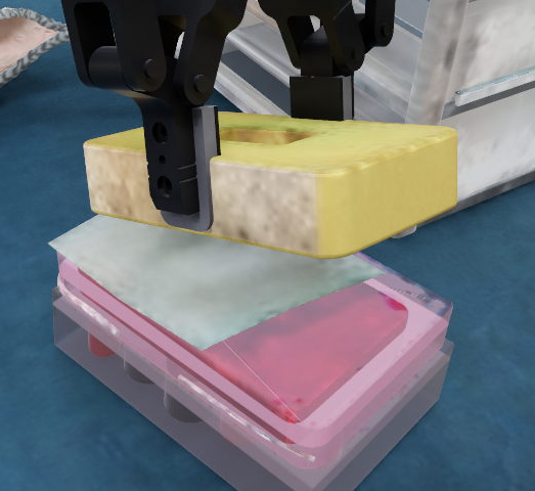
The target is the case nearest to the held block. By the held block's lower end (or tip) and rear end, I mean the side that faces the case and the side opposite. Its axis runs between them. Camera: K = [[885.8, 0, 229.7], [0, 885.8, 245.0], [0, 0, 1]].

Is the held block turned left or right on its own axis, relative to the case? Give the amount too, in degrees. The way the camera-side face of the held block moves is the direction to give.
1° left
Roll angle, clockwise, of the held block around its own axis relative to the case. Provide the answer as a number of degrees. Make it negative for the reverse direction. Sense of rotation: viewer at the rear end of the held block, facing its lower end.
+1
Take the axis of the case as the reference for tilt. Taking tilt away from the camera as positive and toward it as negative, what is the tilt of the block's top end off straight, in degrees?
+23°
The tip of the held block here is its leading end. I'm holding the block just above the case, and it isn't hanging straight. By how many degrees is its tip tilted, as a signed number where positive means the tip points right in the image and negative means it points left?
7°
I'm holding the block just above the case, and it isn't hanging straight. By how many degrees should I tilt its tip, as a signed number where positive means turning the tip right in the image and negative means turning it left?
-7°
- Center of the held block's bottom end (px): (265, 208)
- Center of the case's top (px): (243, 272)
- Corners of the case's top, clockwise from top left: (40, 244), (192, 156), (456, 302), (316, 438)
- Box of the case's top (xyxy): [40, 156, 456, 438]
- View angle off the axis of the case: 48°
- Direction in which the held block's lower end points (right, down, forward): [0.07, 0.95, 0.29]
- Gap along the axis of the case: 29 mm
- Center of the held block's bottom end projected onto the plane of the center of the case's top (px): (260, 273)
